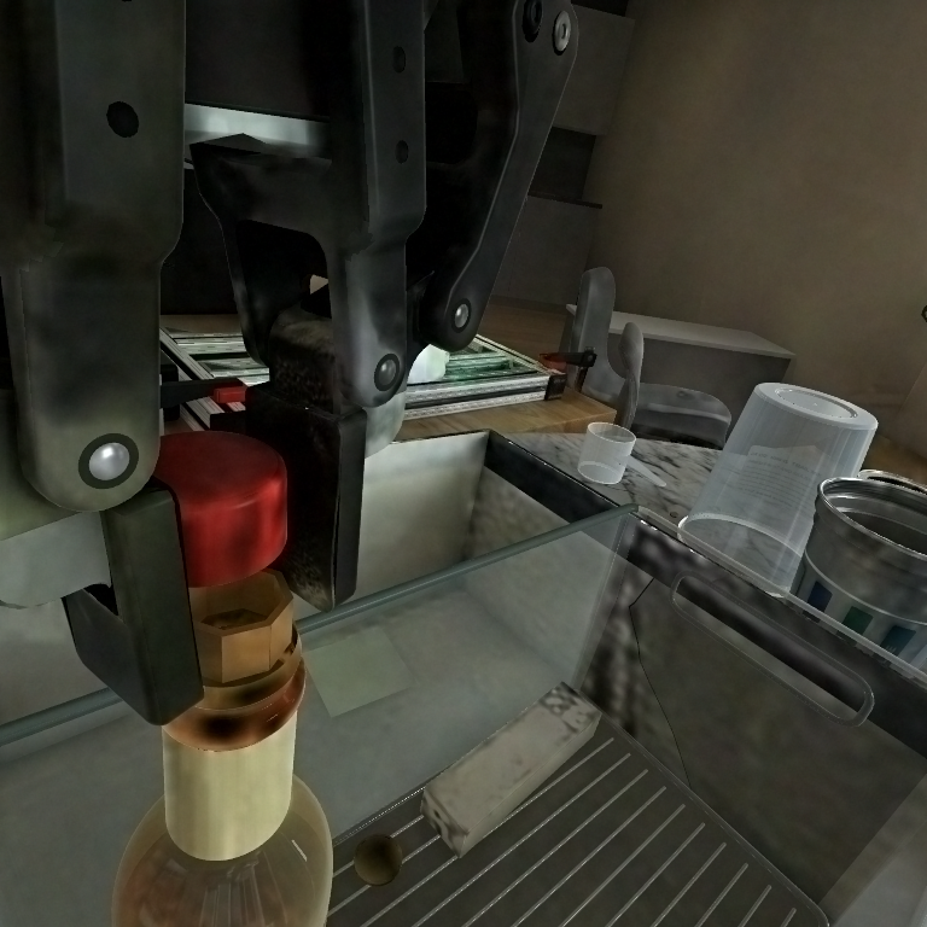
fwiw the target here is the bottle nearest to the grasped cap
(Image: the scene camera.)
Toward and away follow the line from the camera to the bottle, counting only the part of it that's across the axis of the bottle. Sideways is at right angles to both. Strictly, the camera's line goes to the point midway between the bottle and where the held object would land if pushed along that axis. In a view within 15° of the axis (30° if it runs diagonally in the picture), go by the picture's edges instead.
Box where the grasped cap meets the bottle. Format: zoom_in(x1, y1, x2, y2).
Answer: zoom_in(30, 370, 340, 680)
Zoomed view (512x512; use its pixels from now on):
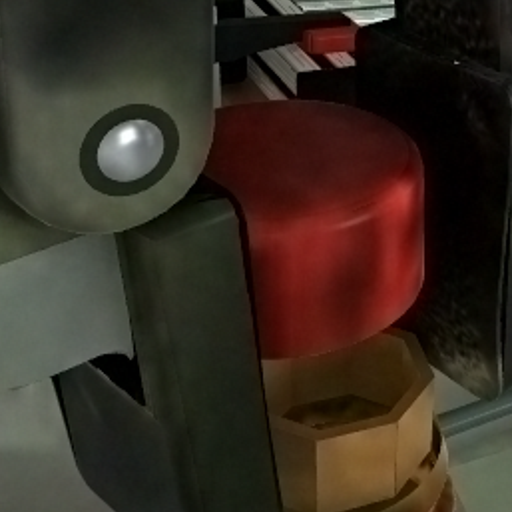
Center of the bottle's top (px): (336, 373)
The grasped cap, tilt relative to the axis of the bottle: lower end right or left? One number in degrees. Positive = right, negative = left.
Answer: +2
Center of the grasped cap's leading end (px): (292, 277)
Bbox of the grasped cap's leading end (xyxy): [148, 210, 423, 361]
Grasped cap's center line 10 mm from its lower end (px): (285, 188)
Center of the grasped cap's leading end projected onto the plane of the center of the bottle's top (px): (295, 376)
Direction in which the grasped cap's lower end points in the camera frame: [-0.14, 0.87, 0.47]
